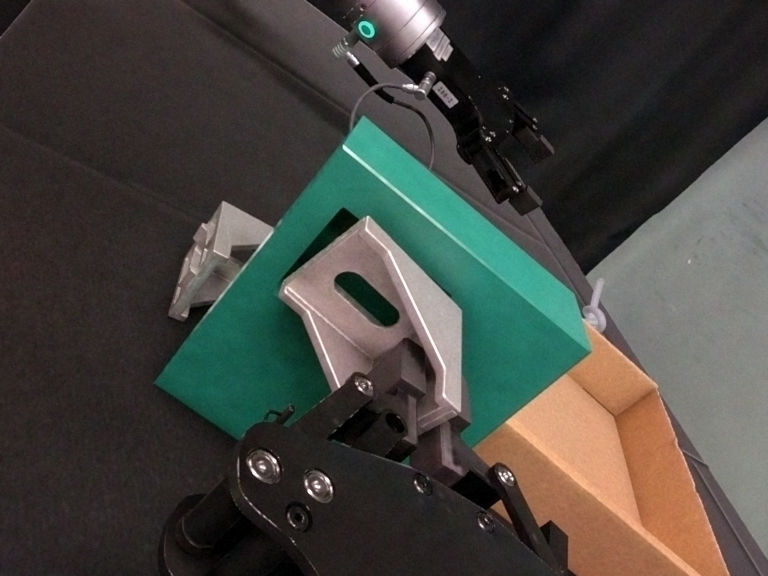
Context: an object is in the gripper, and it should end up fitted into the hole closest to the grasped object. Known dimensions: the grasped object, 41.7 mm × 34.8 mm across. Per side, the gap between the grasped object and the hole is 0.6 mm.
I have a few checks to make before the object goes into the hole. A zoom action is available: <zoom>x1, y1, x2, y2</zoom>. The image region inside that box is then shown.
<zoom>210, 60, 550, 400</zoom>
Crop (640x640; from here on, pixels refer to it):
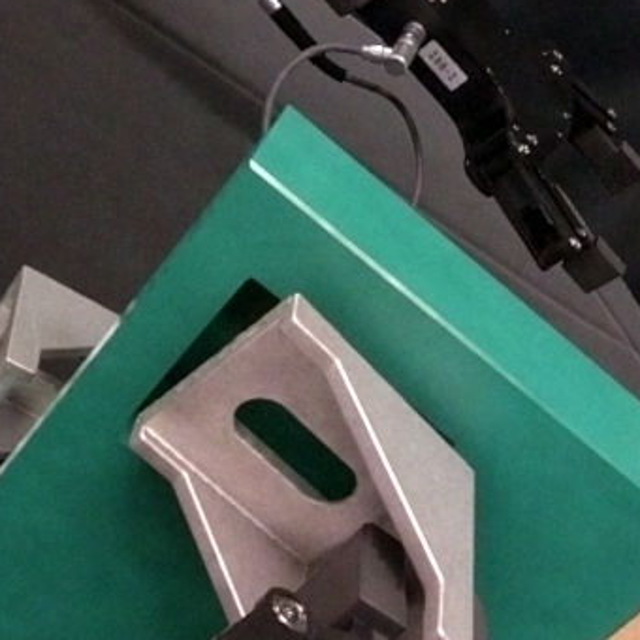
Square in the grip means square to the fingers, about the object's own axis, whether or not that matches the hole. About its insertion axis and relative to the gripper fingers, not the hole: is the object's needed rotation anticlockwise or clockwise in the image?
anticlockwise
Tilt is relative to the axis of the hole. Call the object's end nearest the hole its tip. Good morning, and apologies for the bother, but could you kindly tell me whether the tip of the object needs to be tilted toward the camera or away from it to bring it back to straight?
Away
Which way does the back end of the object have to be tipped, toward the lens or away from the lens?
Toward the lens
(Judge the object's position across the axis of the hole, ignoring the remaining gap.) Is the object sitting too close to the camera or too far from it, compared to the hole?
Too close
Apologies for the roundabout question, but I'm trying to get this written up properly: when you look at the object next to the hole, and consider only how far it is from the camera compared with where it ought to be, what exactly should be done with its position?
Move it farther from the camera
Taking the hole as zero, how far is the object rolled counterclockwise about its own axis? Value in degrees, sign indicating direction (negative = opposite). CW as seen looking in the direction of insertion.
-8
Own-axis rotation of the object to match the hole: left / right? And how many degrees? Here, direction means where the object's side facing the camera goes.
8 degrees left
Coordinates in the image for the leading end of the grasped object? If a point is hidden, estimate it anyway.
[310, 437]
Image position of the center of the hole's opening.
[288, 443]
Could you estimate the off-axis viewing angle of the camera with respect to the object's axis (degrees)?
37
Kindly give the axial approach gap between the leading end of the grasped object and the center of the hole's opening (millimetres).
3.2
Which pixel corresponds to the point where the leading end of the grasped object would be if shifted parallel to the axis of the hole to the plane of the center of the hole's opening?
[313, 427]
